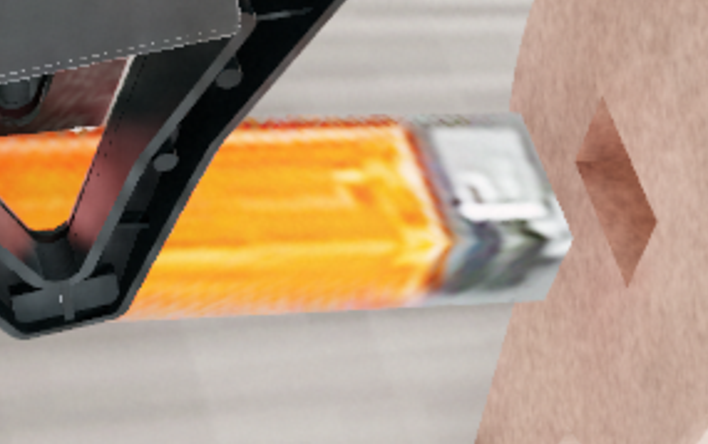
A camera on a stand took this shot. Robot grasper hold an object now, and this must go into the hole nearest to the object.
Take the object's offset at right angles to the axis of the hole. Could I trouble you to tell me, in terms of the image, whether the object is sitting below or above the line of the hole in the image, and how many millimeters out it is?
Below, 1.6 mm

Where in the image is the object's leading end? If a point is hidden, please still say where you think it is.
(532,205)

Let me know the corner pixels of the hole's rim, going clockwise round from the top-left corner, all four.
(602,95), (657,222), (627,287), (574,161)

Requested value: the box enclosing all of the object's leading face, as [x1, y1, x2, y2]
[494, 112, 573, 300]

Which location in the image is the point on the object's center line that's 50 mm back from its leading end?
(155,217)

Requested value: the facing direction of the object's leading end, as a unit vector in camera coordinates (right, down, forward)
[0.90, -0.01, 0.43]

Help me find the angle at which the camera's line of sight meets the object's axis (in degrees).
65°

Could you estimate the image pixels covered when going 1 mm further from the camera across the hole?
3.3

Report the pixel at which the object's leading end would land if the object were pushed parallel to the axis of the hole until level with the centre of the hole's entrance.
(619,203)

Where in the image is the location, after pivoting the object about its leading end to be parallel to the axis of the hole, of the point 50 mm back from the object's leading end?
(152,217)
